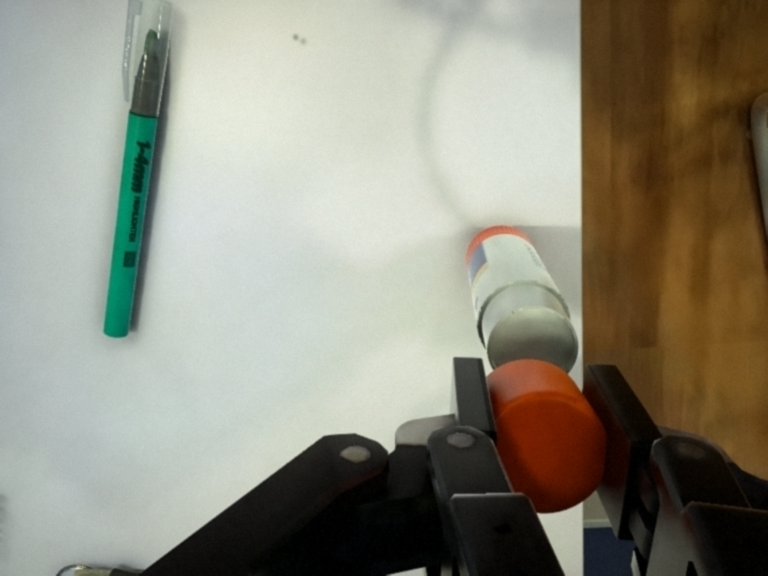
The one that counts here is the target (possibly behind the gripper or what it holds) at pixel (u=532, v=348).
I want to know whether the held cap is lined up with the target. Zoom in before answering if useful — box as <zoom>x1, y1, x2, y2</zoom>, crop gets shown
<zoom>400, 280, 660, 540</zoom>
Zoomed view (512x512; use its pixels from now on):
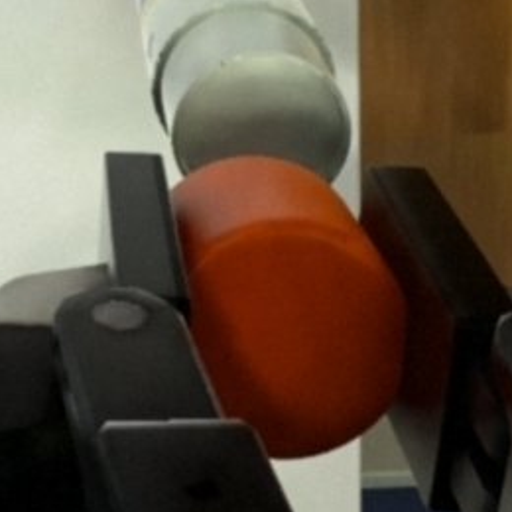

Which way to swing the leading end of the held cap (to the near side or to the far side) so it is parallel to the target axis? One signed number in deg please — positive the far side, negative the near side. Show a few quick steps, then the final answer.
If it were straight, the held cap would be seen about 28° from end-on
It's seen about 21° from end-on
Its rear end leans 28 - 21 = 7° to the near side, so its leading end points to the far side
Answer: -7

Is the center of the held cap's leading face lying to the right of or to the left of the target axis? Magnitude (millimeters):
6.1 mm left

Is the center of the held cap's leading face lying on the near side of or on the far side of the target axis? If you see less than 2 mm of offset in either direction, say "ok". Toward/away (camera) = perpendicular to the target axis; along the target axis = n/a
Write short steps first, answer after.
Leading end at (250, 262), target at (260, 135)
Gap along the axis ≈ 18.5 mm
Pushed straight on, it lands at (233, 200)
Its miss has a component of 54.8 px to the far side
Scale that way ≈ 6.83 px/mm
Offset = 54.8 / 6.83 = 8.0 mm
Answer: far side

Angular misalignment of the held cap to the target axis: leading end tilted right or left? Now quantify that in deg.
3° left

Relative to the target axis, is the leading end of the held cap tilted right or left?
left

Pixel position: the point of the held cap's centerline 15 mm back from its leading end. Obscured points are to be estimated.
(269, 308)

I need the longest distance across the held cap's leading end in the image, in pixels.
224

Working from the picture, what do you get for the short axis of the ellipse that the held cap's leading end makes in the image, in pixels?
210

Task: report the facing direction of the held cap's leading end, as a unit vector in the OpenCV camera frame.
[0.06, -0.17, 0.98]

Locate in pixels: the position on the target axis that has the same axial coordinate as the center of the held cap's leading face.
(281, 192)

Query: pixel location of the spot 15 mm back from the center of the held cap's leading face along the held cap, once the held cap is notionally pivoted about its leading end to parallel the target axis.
(267, 323)
